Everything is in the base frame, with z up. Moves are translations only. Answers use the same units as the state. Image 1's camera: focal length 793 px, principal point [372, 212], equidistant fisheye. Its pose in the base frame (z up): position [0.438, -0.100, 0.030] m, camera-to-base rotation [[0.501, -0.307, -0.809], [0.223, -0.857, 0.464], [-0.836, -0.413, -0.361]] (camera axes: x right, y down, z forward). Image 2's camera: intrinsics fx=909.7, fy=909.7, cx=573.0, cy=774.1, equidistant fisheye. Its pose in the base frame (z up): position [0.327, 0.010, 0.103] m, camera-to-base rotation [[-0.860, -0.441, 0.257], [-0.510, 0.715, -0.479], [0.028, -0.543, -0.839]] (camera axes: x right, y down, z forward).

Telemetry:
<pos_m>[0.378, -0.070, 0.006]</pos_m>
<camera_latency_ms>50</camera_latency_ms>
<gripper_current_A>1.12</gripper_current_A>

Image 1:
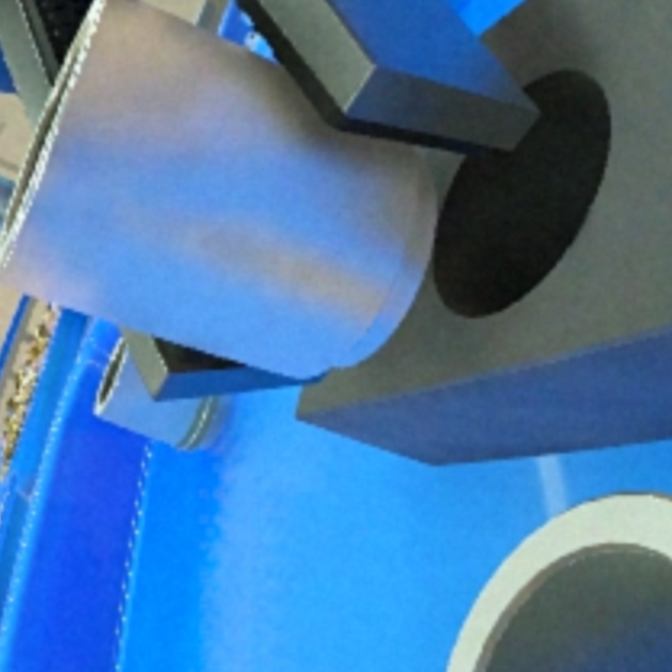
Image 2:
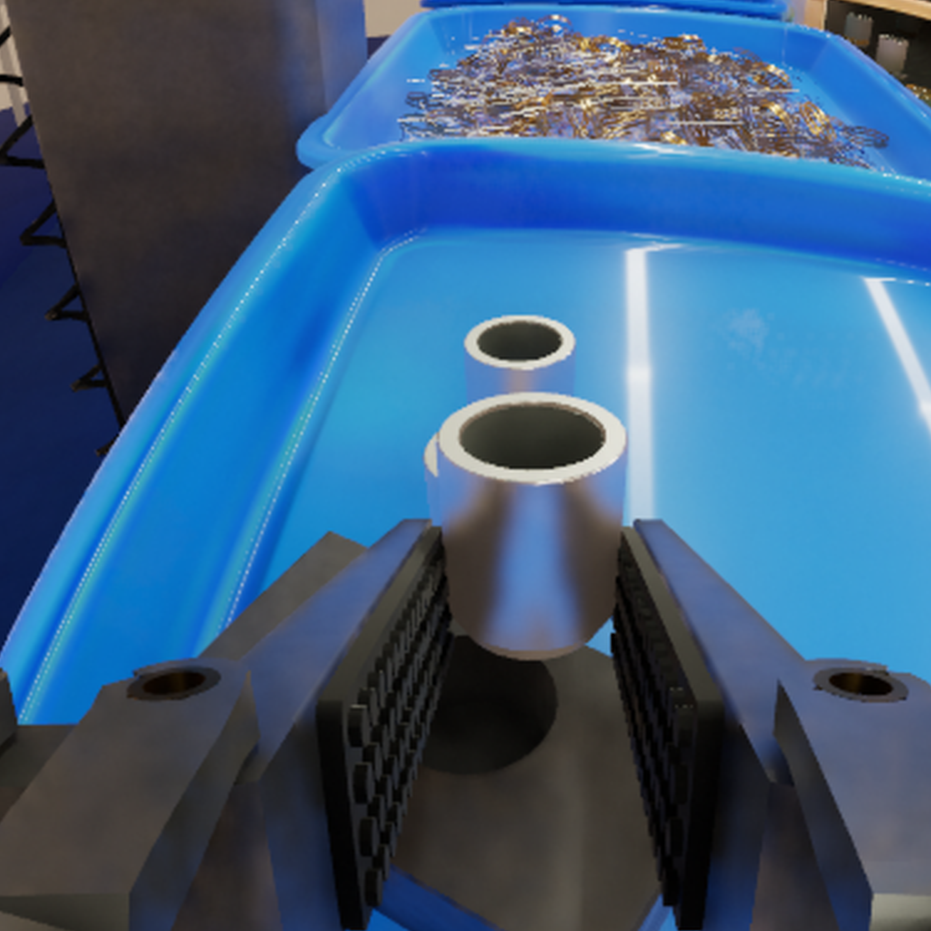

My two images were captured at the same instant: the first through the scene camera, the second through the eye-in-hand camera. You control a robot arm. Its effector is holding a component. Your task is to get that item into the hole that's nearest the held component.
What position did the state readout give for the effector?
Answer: [0.378, -0.070, 0.006]
